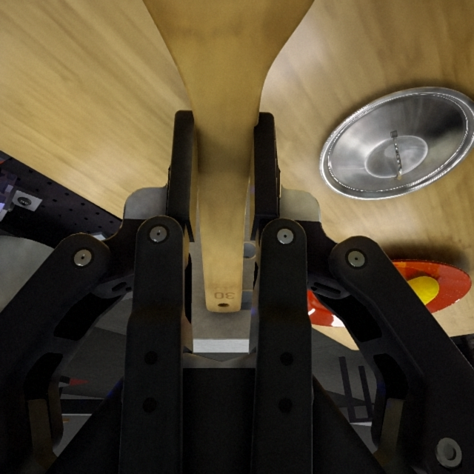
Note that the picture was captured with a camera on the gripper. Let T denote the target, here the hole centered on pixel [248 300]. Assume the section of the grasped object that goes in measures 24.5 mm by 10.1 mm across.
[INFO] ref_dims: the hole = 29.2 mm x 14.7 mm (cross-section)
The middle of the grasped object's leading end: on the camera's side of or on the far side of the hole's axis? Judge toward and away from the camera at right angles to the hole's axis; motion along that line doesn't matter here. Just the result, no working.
camera's side
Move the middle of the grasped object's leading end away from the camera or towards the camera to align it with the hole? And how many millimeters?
away, 6.7 mm
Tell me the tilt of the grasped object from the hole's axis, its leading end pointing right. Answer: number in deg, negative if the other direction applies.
0
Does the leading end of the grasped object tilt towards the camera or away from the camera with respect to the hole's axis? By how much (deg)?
towards, 1°
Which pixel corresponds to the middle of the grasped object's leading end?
(223, 307)
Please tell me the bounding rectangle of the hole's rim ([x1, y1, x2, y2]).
[228, 291, 268, 310]
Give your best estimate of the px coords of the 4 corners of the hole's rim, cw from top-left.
(229, 291), (267, 291), (268, 310), (228, 309)
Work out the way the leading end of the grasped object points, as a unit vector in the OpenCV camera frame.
[-0.03, 0.54, 0.84]
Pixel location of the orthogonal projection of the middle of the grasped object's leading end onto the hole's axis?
(248, 300)
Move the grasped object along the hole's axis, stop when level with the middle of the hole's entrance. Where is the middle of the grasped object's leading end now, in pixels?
(223, 307)
